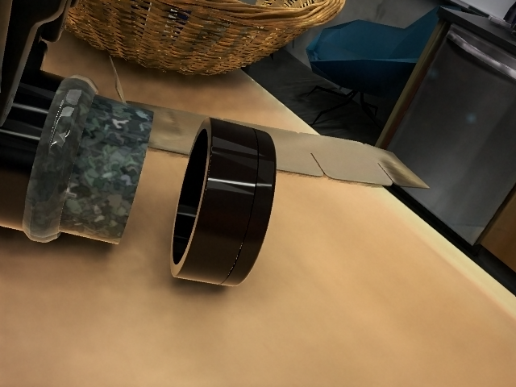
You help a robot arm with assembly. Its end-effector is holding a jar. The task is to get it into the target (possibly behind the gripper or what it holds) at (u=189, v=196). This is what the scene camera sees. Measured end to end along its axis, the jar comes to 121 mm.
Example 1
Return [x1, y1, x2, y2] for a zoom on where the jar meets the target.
[0, 50, 270, 320]
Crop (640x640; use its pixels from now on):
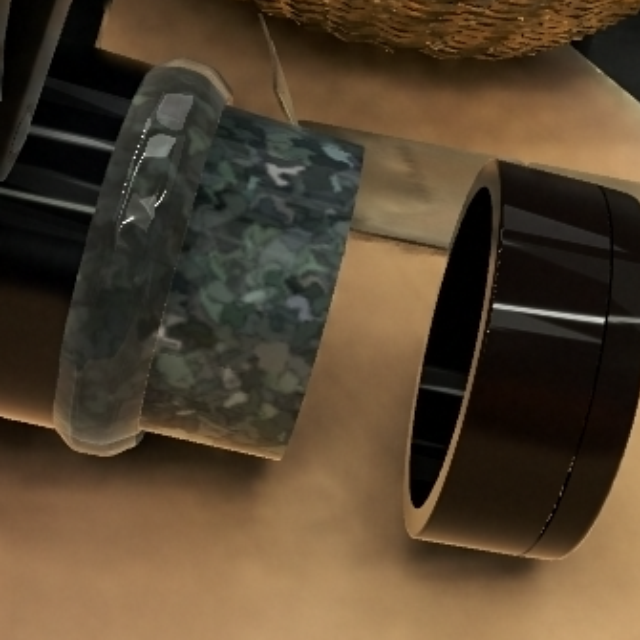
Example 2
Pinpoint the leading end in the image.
x=320, y=301
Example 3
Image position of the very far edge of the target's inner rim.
x=427, y=340
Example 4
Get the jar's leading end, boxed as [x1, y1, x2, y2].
[277, 145, 364, 460]
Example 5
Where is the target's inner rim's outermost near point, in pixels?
x=474, y=353
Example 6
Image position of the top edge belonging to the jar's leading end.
x=361, y=146
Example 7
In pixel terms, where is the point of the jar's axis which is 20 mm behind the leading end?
x=159, y=260
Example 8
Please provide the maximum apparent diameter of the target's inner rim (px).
327
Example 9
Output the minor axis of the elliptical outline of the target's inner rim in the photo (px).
48
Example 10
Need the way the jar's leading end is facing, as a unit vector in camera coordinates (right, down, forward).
[0.93, 0.25, 0.28]
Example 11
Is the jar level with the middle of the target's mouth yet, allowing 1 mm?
no
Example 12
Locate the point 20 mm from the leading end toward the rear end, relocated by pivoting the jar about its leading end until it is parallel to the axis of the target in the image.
x=157, y=267
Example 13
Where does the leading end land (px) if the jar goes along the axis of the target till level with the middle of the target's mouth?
x=449, y=329
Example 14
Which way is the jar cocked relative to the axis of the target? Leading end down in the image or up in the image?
down
